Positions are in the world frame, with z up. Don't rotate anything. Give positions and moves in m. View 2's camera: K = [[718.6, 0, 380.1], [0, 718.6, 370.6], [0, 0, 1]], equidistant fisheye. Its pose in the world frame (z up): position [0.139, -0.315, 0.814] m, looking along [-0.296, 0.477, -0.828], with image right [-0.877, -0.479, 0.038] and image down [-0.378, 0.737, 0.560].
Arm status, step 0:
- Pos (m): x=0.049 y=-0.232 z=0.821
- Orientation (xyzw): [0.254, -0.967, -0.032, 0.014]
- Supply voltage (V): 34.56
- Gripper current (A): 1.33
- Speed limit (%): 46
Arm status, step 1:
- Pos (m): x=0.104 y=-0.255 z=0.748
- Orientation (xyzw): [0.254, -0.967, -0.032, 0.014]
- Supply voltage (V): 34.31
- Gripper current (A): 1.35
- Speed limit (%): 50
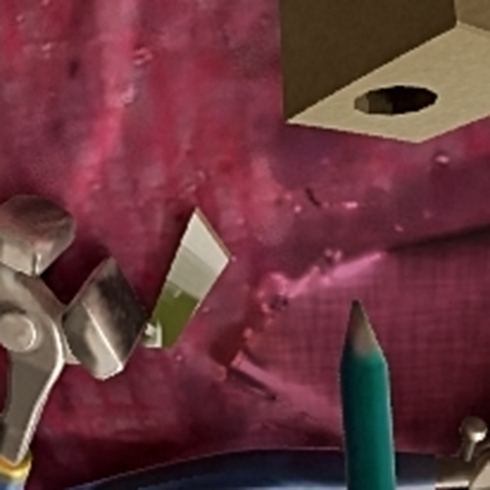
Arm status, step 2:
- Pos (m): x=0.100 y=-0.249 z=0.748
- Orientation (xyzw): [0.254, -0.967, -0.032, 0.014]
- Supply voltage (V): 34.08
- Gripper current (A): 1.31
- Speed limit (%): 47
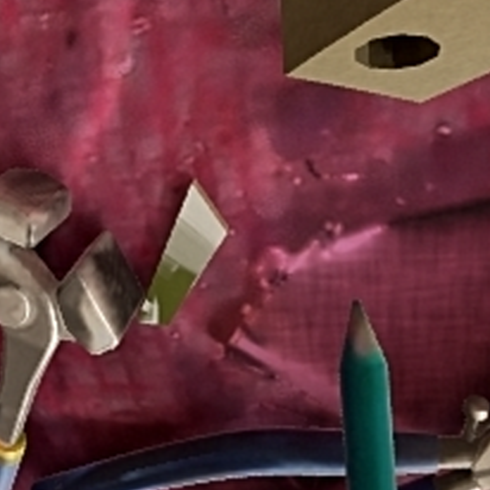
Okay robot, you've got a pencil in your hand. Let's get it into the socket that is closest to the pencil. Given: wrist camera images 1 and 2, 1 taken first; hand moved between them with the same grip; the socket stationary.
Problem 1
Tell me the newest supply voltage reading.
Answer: 34.08 V
